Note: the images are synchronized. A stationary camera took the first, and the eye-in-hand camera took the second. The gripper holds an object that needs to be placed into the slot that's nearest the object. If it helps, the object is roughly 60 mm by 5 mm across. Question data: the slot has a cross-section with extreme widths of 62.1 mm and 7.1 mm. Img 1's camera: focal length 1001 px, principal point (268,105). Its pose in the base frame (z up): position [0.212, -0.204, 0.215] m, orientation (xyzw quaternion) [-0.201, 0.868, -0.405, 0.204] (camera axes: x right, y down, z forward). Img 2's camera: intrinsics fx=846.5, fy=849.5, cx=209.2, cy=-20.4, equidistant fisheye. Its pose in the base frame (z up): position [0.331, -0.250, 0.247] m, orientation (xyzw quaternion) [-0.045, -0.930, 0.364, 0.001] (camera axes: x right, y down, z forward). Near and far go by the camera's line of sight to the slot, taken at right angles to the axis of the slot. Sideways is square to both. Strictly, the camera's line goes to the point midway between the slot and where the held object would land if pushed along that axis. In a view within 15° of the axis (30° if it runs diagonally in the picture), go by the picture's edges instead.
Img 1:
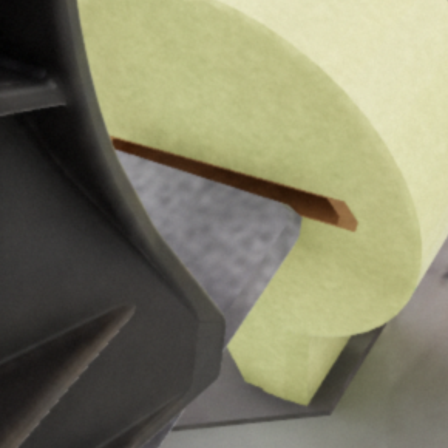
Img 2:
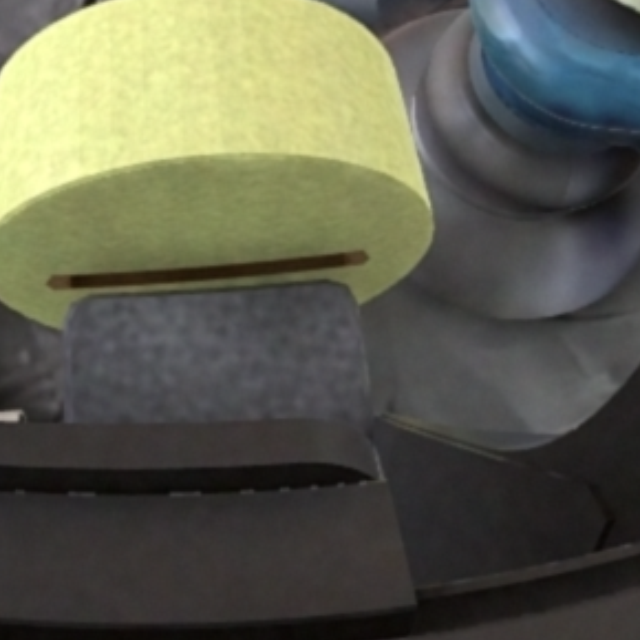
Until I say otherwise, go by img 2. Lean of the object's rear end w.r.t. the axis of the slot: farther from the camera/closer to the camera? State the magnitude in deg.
farther, 5°
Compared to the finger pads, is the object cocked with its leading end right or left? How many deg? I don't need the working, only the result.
left, 2°
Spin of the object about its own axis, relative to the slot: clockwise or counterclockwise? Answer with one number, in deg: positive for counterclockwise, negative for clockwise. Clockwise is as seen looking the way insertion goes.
-1
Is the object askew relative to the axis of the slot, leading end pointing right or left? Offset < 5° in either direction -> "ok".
ok
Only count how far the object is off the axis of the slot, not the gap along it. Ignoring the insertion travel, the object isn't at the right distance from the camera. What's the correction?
Move it farther from the camera.
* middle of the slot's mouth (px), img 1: (212,177)
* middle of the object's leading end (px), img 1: (190,173)
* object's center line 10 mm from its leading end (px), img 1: (163,207)
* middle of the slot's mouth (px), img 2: (208,273)
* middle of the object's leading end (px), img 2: (209,287)
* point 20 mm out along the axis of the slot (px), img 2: (216,361)
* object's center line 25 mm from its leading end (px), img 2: (219,407)
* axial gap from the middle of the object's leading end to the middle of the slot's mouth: 6 mm
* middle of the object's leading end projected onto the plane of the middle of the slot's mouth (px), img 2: (207,261)
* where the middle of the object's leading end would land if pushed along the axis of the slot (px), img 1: (205,155)
